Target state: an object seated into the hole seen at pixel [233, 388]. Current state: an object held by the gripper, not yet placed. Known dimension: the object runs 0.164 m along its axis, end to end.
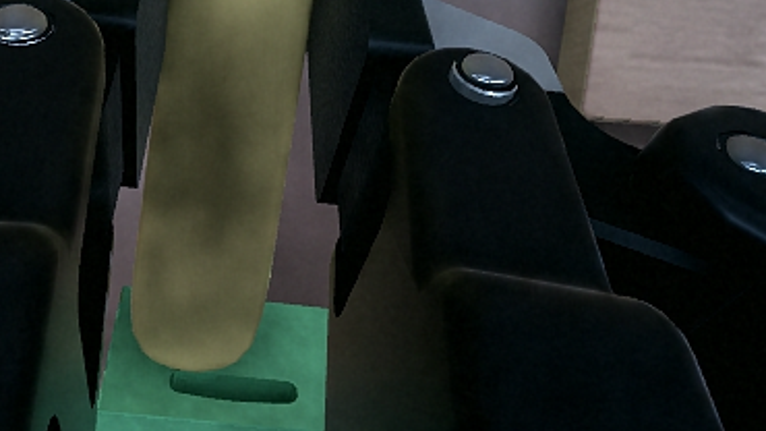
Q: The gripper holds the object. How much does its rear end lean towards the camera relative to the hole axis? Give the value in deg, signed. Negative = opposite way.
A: -6
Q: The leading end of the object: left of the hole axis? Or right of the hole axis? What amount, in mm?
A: left, 9.6 mm
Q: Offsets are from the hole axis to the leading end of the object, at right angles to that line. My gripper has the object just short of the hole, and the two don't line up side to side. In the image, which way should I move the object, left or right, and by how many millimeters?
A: Right, 9.6 mm
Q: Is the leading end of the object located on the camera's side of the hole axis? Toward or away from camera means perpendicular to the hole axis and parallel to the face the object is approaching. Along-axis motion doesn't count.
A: no
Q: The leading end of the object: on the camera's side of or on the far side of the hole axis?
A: far side
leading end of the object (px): (188, 367)
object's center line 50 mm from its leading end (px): (221, 146)
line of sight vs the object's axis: 42°
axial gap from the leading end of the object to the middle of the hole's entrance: 0.9 mm
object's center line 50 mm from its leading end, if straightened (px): (220, 164)
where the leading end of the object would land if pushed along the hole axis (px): (188, 370)
